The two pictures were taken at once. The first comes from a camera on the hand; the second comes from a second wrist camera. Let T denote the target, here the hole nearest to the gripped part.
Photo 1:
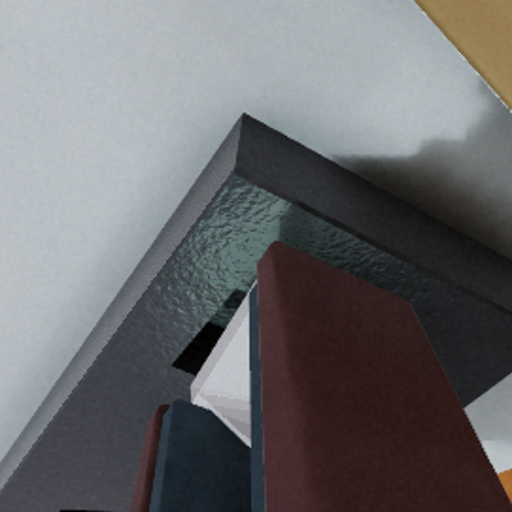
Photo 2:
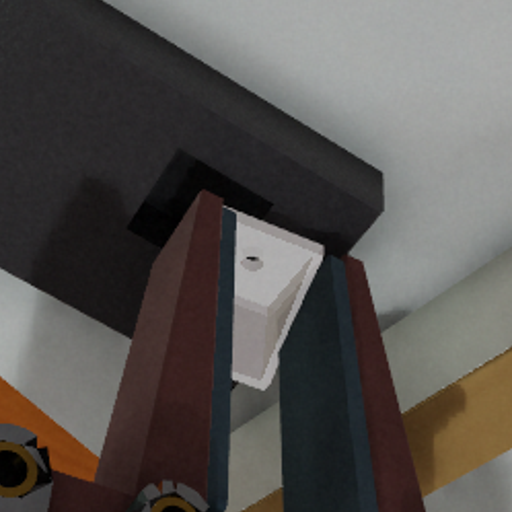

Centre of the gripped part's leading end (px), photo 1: [292, 347]
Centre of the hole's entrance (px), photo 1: [262, 355]
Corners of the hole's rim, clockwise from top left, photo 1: [236, 288], [358, 343], [285, 411], [170, 365]
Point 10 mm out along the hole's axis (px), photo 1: [259, 413]
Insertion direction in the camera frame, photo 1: [0.02, -0.50, 0.87]
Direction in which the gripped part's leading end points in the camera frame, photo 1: [-0.22, -0.45, 0.86]
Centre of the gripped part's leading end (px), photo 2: [248, 259]
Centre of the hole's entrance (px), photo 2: [198, 216]
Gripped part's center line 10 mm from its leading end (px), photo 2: [244, 300]
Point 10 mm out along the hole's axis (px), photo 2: [188, 244]
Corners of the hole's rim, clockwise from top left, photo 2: [178, 147], [273, 204], [216, 279], [125, 228]
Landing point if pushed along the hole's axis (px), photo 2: [253, 238]
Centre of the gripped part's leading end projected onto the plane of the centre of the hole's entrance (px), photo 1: [292, 308]
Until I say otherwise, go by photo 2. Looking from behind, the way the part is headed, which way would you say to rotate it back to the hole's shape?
Clockwise.
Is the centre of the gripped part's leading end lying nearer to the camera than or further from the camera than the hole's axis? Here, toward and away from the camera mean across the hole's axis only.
Further
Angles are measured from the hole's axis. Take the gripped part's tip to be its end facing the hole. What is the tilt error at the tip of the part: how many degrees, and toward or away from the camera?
13° toward the camera
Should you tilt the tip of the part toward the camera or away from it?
away
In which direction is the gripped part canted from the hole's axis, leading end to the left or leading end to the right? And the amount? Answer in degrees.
6° left
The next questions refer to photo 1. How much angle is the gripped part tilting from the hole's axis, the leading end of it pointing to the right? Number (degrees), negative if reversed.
-14
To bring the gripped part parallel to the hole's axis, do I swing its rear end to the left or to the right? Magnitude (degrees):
14° left
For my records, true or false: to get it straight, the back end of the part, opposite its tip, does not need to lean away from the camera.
False
